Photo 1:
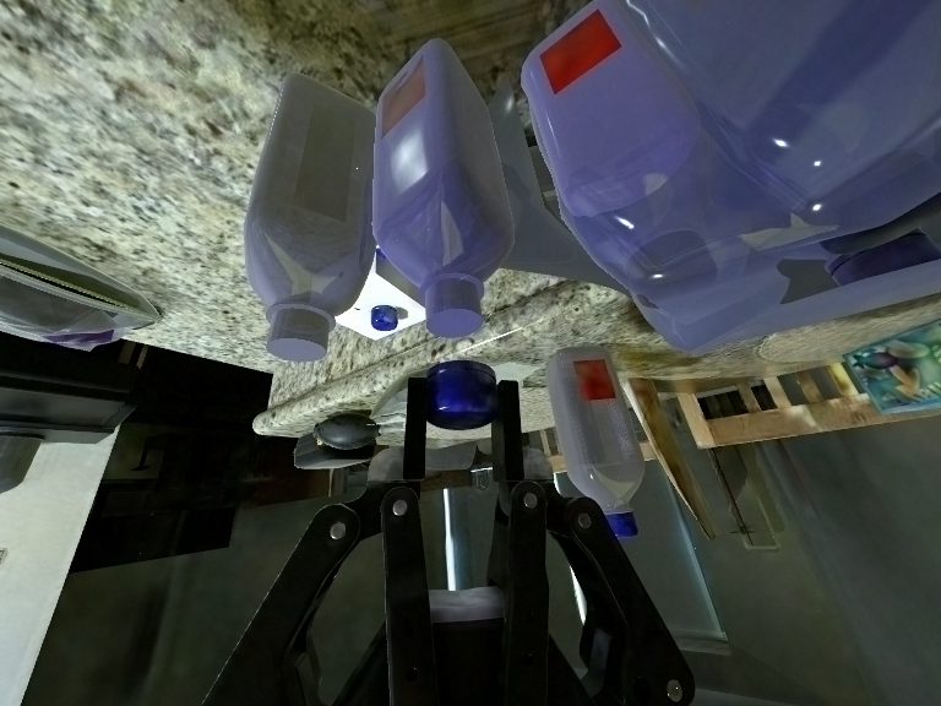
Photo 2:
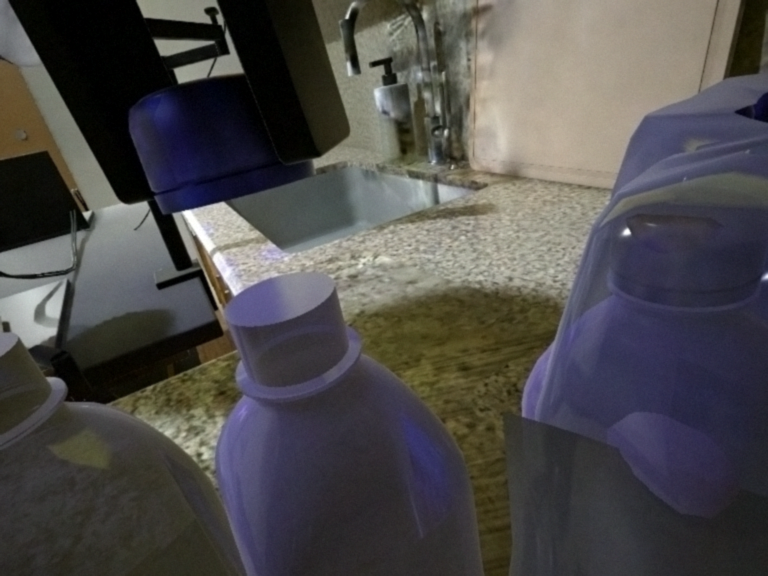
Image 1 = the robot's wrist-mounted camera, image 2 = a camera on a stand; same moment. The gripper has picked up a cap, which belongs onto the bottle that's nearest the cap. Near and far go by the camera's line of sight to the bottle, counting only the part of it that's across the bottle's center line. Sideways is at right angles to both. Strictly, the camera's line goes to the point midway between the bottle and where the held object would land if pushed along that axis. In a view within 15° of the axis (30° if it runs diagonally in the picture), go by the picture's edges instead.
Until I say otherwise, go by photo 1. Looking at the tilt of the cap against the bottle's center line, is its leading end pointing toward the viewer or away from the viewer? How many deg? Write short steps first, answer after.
Leading end at (460, 377)
10 mm back along its center line: (460, 399)
If it were straight, that would be at (462, 400)
The difference has a component of 0.8 px toward the viewer
At about 0.68 px/mm, that's 0.8 / 0.68 = 1.2 mm
Its rear end leans asin(1.2 / 10) = 7° that way, so its leading end points away from the viewer
Answer: away, 7 degrees
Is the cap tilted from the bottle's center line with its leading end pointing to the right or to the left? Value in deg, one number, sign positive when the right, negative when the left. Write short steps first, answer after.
Leading end at (460, 377)
10 mm back along its center line: (460, 399)
If it were straight, that would be at (462, 400)
The difference has a component of 1.6 px to the left
At about 2.41 px/mm, that's 1.6 / 2.41 = 0.7 mm
Its rear end leans asin(0.7 / 10) = 4° that way, so its leading end points to the right
Answer: 4
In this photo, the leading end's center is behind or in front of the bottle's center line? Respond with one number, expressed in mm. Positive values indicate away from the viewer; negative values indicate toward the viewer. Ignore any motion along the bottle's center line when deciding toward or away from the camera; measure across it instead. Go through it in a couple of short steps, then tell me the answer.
Photo 1: leading end at (460, 377), bottle at (454, 324)
Photo 2: leading end at (242, 192), bottle at (279, 295)
Let g be the gap along the axis, d the offset away from photo 1's camera, and s the offset to the right in photo 1
s ≈ 0.2 mm
In photo 1 it looks 22.9 mm out along the axis: 0.87 g + 0.5 d = 22.9
In photo 2 it looks 22.0 mm out along the axis: 0.92 g - 0.37 d - 0.16 s = 22.0
Solving: g = 24.9 mm, d = 2.4 mm
Answer: 2.4
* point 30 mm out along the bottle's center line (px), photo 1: (460, 386)
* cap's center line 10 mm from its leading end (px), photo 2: (224, 141)
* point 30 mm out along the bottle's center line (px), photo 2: (237, 165)
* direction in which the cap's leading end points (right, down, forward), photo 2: [0.23, 0.92, 0.32]
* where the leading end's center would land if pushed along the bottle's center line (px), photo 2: (277, 300)
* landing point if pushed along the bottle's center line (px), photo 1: (455, 327)
